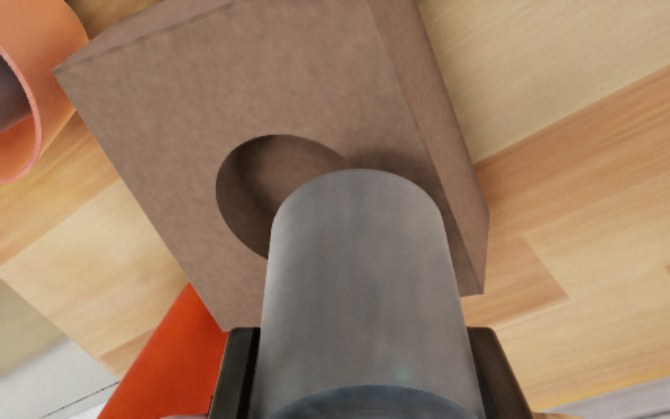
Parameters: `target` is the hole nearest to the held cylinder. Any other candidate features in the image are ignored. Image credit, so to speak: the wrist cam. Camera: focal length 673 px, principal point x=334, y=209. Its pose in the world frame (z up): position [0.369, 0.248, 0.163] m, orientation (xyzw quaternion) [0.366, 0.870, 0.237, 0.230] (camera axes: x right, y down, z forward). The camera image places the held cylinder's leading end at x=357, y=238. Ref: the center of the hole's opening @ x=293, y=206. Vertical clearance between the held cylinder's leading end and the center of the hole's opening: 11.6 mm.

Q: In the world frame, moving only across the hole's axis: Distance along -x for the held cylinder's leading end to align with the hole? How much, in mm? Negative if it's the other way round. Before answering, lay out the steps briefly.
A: Move right ≈ -18.5 mm, along [-0.38, 0.92, 0.00]
Move to the far side ≈ 7.8 mm, along [0.92, 0.38, 0.00]
x: -18.5 × -0.38 + 7.8 × 0.92 = 14.2 mm
=> -14.2
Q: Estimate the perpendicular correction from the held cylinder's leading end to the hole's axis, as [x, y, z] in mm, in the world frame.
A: [14.2, -14.1, 0.0]
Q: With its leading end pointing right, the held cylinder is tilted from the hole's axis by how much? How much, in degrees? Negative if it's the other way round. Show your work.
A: Leading end at x=357, y=238
50 mm back along its center line: x=366, y=407
If it were straight, that would be at x=305, y=398
The difference has a component of 59.3 px right
At about 5.2 px/mm, that's 59.3 / 5.2 = 11.4 mm
Its tail end leans asin(11.4 / 50) = 13° that way, so its leading end points left
=> -13
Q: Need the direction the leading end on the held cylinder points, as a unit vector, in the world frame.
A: [0.13, -0.19, -0.97]
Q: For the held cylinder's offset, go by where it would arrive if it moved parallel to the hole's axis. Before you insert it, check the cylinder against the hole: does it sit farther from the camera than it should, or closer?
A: Closer
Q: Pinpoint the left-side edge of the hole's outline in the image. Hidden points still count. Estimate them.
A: x=216, y=176
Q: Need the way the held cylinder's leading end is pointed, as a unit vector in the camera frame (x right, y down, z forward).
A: [-0.01, -0.61, 0.79]
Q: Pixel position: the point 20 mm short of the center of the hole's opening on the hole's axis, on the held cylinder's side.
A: x=271, y=253
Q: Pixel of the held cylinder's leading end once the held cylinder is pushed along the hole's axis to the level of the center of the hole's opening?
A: x=366, y=211
